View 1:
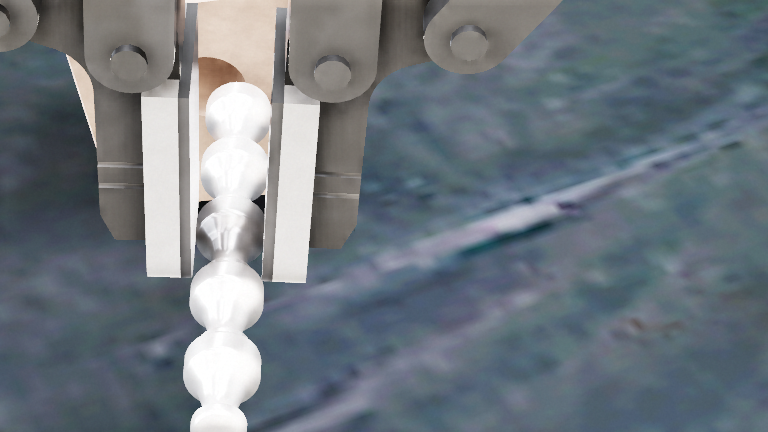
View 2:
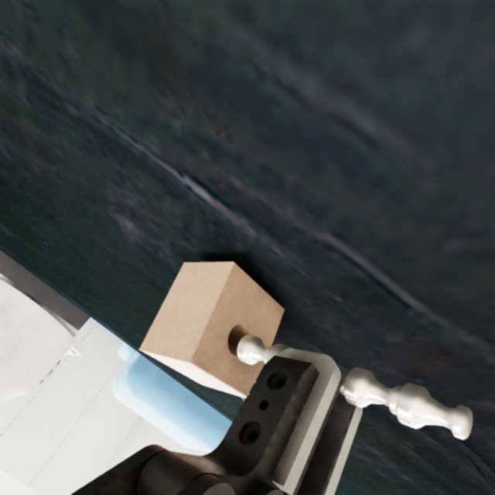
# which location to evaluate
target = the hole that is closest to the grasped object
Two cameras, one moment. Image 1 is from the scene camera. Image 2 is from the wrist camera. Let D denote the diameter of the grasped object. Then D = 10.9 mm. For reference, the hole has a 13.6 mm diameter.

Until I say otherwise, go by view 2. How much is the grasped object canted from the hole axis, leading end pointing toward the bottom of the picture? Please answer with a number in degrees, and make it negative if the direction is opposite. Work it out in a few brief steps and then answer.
Leading end at (246, 348)
50 mm back along its center line: (357, 386)
If it were straight, that would be at (365, 370)
The difference has a component of 16.6 px toward the bottom of the picture
At about 3.39 px/mm, that's 16.6 / 3.39 = 4.9 mm
Its tail end leans asin(4.9 / 50) = 6° that way, so its leading end points toward the top of the picture
=> -6

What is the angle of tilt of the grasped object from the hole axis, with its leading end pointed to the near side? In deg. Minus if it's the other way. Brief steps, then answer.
If it were straight, the grasped object would be seen about 49° from end-on
It's seen about 45° from end-on
Its tail end leans 49 - 45 = 4° to the near side, so its leading end points to the far side
=> -4

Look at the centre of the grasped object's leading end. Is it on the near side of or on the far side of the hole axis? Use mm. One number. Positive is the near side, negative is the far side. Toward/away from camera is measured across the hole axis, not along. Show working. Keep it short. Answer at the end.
View 2: leading end at (246, 348), hole at (238, 339)
View 1: leading end at (238, 107), hole at (207, 87)
Let g be the gap along the axis, d the offset away from view 2's camera, and s the offset downward in view 2
s ≈ 2.7 mm
In view 2 it looks 3.7 mm out along the axis: 0.74 g + 0.67 d - 0.01 s = 3.7
In view 1 it looks 5.6 mm across the axis (right is positive): -0.83 d - 0.55 s = 5.6
Solving: g = 12.8 mm, d = -8.5 mm
=> 8.5

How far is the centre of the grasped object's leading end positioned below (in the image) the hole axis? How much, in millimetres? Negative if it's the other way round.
2.7

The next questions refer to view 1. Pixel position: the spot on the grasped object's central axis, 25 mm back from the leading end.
(233, 194)

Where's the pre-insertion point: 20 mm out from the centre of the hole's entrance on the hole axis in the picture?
(199, 163)

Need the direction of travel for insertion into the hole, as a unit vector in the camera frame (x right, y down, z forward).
[0.00, -0.69, 0.72]

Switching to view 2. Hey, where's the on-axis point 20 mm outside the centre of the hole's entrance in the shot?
(274, 346)

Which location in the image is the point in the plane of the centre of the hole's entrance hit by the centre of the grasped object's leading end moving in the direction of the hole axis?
(224, 343)

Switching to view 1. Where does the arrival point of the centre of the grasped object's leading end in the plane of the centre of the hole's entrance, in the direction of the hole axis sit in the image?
(242, 59)

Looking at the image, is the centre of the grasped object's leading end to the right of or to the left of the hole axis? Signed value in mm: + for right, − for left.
5.7

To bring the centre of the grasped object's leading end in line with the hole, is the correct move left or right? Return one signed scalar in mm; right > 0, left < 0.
-5.7
